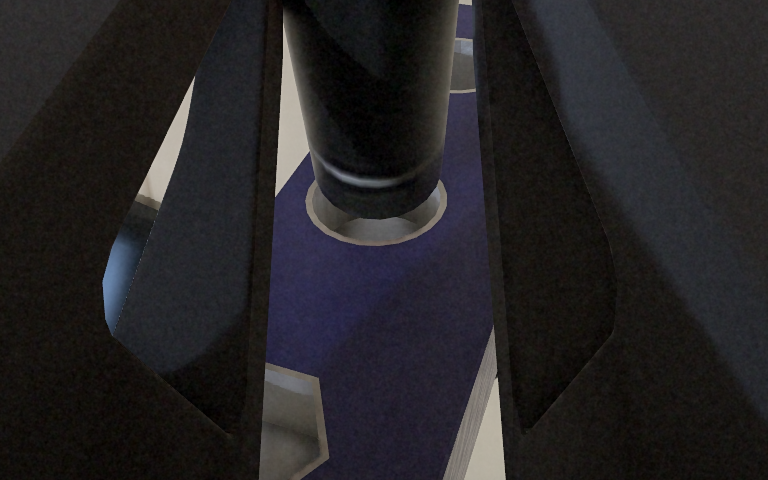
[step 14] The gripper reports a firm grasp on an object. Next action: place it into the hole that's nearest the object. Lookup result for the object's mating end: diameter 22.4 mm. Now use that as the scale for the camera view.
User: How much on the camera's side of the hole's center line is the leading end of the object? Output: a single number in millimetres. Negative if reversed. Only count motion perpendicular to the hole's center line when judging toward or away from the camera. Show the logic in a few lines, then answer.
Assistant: Leading end at (377, 167), hole at (376, 197)
Gap along the axis ≈ 8.1 mm
Pushed straight in, it lands at (378, 202)
Its miss has a component of 5.4 px closer to the camera
Scale that way ≈ 3.44 px/mm
Offset = 5.4 / 3.44 = 1.6 mm
Final answer: 1.6

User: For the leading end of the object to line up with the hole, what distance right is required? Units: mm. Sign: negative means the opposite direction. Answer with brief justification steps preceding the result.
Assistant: Leading end at (377, 167), hole at (376, 197)
Gap along the axis ≈ 8.1 mm
Pushed straight in, it lands at (378, 202)
Its miss has a component of 2.5 px right
Scale that way ≈ 5.41 px/mm
Offset = 2.5 / 5.41 = 0.5 mm
Final answer: -0.5

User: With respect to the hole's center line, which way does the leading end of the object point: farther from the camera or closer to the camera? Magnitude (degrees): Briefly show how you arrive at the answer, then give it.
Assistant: If it were straight, the object would be seen about 53° from end-on
It's seen about 31° from end-on
Its tail end leans 53 - 31 = 22° closer to the camera, so its leading end points farther from the camera
Final answer: 22° farther
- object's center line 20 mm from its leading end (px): (373, 98)
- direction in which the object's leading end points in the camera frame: [0.02, 0.43, 0.90]
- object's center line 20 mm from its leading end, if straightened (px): (374, 65)
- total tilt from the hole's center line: 22°
